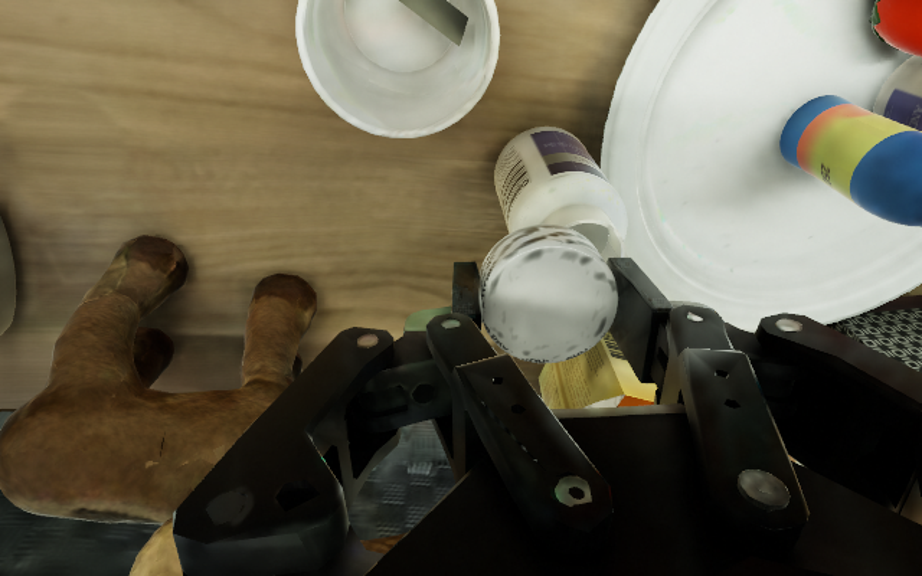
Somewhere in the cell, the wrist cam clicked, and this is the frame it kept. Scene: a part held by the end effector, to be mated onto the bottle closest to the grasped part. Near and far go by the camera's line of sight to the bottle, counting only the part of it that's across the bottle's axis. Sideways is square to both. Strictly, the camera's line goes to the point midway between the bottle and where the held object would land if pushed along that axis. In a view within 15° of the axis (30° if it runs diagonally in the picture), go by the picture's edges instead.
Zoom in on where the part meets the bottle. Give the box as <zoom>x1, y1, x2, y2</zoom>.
<zoom>350, 50, 730, 430</zoom>
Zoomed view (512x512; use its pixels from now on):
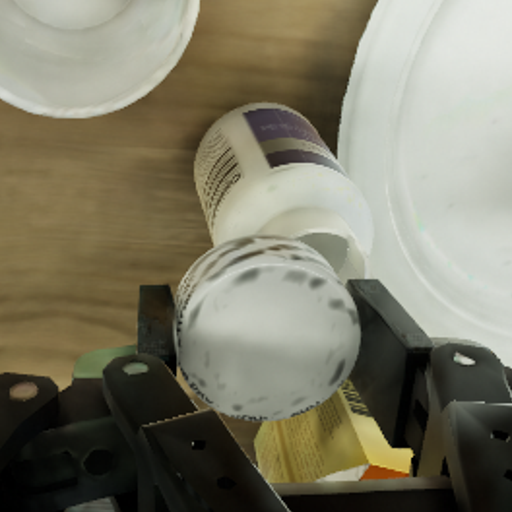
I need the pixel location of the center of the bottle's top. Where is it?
[313, 280]
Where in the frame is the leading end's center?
[256, 311]
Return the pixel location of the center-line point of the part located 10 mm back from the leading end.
[263, 330]
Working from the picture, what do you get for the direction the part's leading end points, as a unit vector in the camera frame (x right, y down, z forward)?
[-0.02, -0.43, 0.90]
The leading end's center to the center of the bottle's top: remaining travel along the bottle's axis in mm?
27 mm
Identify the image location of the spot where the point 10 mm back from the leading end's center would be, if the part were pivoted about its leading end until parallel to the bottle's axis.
[265, 336]
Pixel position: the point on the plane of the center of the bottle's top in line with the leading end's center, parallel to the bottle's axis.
[237, 254]
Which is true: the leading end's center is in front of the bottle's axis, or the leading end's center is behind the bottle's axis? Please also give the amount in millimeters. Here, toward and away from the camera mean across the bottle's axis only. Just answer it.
17 mm in front
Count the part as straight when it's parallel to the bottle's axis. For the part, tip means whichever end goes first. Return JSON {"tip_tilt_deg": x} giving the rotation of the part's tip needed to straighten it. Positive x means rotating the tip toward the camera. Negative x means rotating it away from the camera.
{"tip_tilt_deg": 9}
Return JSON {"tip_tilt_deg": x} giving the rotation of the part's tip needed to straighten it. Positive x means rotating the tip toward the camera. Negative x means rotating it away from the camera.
{"tip_tilt_deg": 9}
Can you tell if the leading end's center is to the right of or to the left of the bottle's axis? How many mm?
16 mm left
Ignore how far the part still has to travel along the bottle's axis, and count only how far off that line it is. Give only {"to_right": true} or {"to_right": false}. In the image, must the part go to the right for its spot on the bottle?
{"to_right": true}
